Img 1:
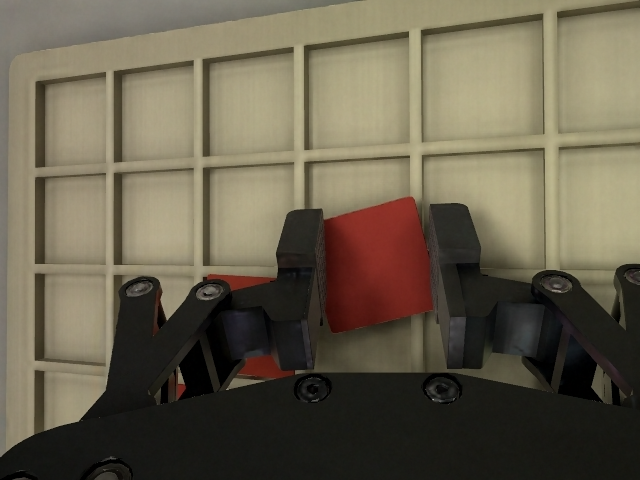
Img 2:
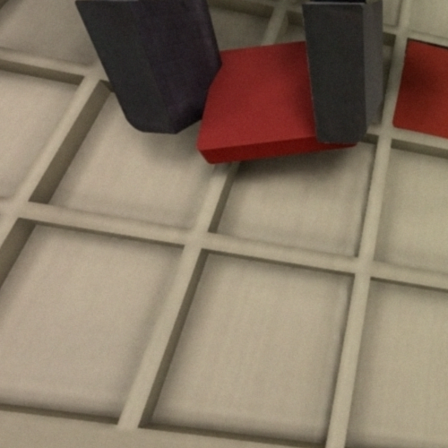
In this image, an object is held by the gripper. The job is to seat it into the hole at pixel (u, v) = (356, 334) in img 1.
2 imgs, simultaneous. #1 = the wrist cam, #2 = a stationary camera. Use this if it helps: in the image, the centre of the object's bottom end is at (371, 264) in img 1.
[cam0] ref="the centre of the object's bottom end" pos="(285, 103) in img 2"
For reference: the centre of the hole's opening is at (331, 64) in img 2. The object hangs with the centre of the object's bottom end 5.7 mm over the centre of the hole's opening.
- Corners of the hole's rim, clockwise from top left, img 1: (304, 278), (411, 279), (412, 394), (304, 385)
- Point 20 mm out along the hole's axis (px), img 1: (331, 349)
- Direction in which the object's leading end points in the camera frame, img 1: [0.11, -0.12, 0.99]
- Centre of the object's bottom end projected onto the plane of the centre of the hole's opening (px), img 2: (289, 121)
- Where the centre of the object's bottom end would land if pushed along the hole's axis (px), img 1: (377, 263)

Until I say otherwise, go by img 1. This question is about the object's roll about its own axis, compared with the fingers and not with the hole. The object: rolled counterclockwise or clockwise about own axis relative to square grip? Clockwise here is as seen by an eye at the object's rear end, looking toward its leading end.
Counterclockwise

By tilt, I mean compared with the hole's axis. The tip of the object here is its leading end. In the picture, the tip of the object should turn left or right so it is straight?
right

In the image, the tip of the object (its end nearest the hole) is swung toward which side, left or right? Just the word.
left

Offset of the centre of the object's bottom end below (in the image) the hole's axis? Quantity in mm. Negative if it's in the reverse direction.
-17.2

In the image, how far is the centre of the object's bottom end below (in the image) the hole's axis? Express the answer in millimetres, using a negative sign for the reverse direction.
-17.2

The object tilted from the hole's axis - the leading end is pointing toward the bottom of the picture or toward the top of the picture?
Up

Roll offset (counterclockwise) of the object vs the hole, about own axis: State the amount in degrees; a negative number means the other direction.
14

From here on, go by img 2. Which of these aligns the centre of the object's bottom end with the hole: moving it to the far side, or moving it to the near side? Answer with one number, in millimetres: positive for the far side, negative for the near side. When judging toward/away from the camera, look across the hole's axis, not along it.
15.0

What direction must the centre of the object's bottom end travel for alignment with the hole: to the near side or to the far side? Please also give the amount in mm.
15.0 mm to the far side

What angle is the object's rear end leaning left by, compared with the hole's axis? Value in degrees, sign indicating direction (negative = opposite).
10
